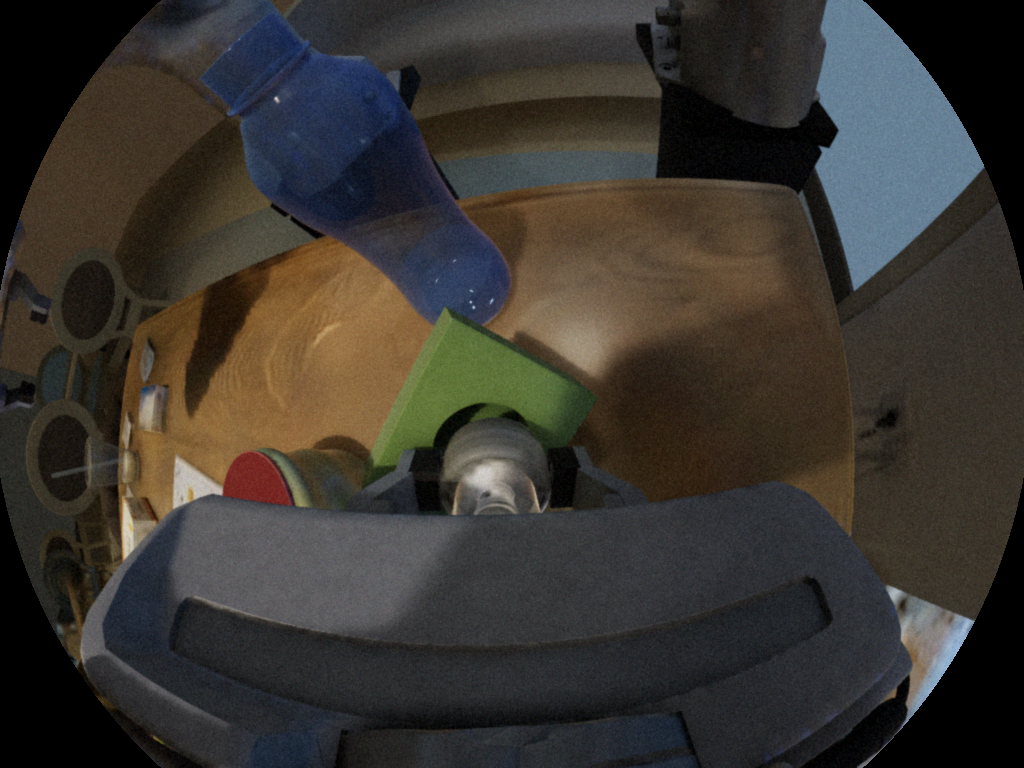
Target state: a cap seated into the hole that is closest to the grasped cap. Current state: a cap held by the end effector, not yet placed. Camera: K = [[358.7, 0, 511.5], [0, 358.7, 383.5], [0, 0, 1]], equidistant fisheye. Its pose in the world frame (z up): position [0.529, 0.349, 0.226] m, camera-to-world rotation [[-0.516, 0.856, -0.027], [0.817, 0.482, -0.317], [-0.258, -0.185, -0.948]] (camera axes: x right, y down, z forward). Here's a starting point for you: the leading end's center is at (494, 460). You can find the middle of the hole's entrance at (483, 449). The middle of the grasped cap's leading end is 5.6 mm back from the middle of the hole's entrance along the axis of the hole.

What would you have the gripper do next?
Tilt the cap's back end 11° right and 4° away from the camera, pivoting on its leading end. Shift the cap 2.4 mm left and 3.1 mm toward the camera. Then guide it straight in.
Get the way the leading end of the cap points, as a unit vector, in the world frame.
[-0.29, -0.51, -0.81]
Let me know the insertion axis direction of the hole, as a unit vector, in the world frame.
[-0.19, -0.66, -0.73]
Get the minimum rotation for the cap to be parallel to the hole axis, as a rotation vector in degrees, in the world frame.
[-9, -3, 6]
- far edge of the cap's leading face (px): (507, 497)
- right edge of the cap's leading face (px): (542, 447)
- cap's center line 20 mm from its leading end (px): (495, 491)
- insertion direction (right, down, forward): [-0.25, -0.35, 0.90]
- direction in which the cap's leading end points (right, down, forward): [-0.06, -0.35, 0.93]
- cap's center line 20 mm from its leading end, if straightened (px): (506, 490)
